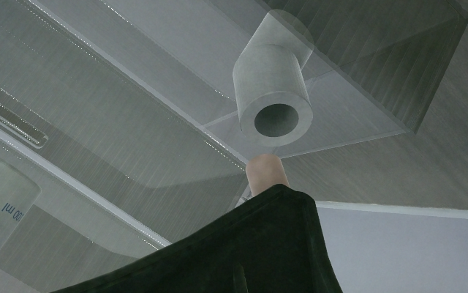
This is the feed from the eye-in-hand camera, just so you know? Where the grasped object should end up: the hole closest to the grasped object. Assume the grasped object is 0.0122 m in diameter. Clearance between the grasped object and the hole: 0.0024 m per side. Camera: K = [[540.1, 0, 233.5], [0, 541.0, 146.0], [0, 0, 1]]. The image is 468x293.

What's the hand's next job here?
Swing the grasped object's tail end 6° left and 3° towards the camera, pivoting on its leading end. Move the grasped object 8 mm right and 8 mm away from the camera. Then push it straight in.
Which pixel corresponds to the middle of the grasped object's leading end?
(263, 166)
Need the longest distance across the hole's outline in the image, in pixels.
45
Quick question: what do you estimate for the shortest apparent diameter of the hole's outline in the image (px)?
33
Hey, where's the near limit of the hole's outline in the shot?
(273, 104)
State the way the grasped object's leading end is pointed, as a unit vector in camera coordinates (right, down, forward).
[-0.19, -0.72, 0.67]
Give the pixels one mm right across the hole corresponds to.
2.6
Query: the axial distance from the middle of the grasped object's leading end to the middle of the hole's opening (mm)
29
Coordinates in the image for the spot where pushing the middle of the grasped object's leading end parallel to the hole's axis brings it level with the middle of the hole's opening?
(253, 110)
